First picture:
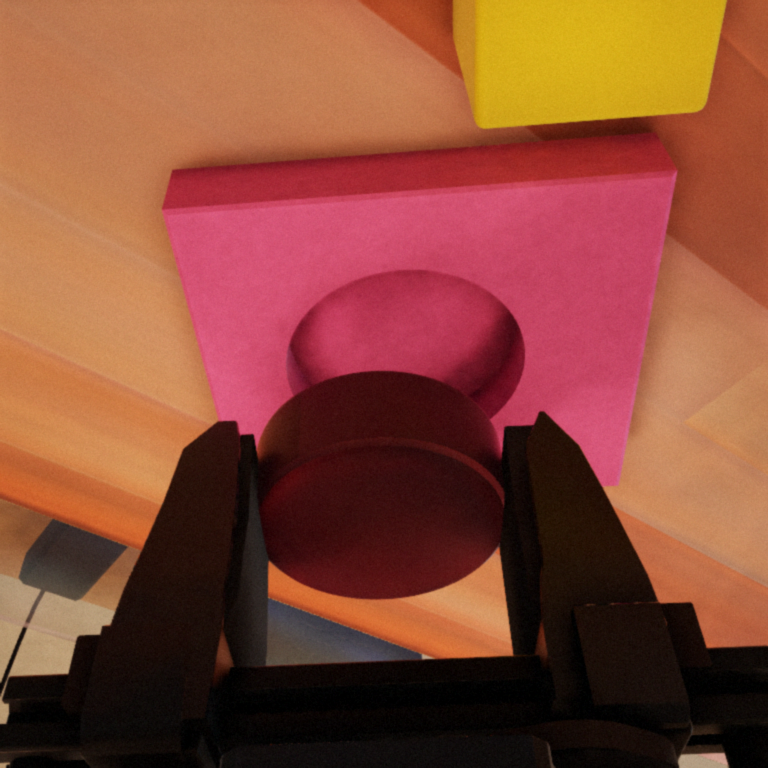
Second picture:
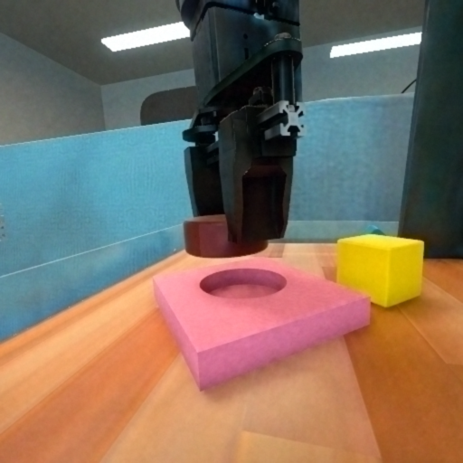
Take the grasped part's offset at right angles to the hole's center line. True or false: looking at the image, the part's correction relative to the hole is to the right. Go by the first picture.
True
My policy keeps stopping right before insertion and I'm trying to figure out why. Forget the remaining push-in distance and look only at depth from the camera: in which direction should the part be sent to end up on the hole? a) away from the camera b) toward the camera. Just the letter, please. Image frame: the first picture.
b
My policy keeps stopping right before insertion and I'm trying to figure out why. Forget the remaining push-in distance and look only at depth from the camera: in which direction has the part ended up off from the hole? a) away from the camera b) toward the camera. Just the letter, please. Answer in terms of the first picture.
a
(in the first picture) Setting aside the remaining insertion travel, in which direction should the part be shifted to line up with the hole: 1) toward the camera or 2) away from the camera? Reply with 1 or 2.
1
